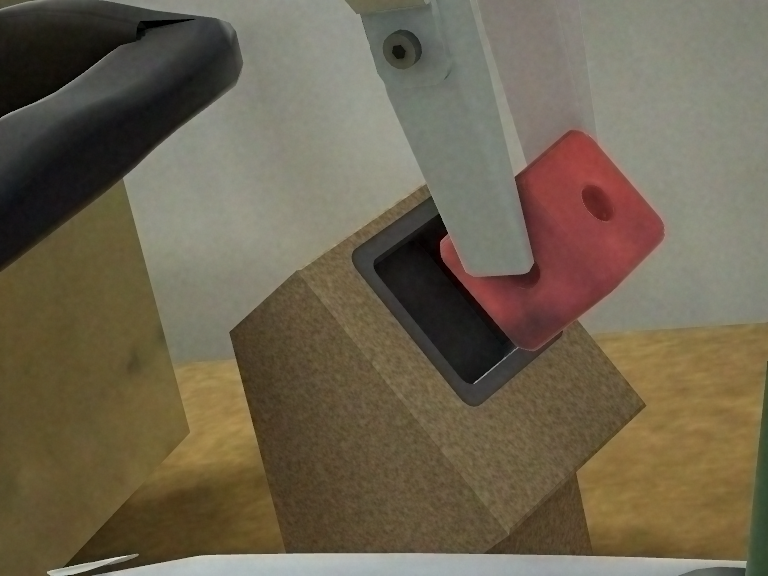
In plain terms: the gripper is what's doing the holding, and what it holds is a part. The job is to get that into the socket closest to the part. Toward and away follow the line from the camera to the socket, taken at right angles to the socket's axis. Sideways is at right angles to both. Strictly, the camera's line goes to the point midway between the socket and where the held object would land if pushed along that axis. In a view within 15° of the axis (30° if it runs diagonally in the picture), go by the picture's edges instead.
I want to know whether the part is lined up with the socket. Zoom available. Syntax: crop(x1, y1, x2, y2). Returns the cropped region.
crop(270, 120, 640, 490)
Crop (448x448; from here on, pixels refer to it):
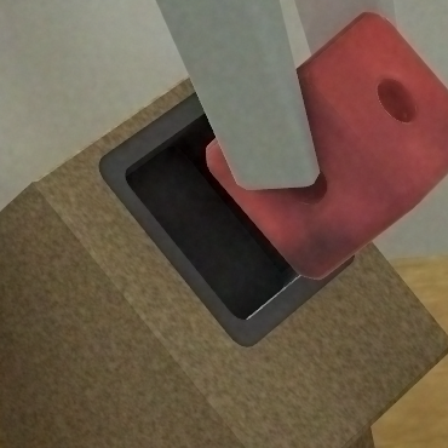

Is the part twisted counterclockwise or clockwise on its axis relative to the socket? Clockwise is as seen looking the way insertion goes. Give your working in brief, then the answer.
Across its leading end, its midline runs from (233,125) to (343,253)
Matched to the socket, that would run from (235,123) to (341,255)
So it's rolled about 3° counterclockwise
Final answer: Counterclockwise

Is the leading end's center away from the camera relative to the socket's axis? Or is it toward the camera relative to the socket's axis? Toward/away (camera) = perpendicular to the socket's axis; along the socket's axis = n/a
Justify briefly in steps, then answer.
Leading end at (288,189), socket at (230,211)
Gap along the axis ≈ 13.4 mm
Pushed straight in, it lands at (247,223)
Its miss has a component of 5.2 px away from the camera
Scale that way ≈ 3.33 px/mm
Offset = 5.2 / 3.33 = 1.6 mm
Final answer: Away
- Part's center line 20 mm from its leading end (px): (353,136)
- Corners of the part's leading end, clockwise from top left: (193,160), (272,92), (379,217), (305,290)
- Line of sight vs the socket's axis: 50°
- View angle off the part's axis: 52°
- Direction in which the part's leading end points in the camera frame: [-0.58, 0.50, 0.65]
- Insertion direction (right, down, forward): [-0.56, 0.49, 0.67]
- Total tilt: 1°
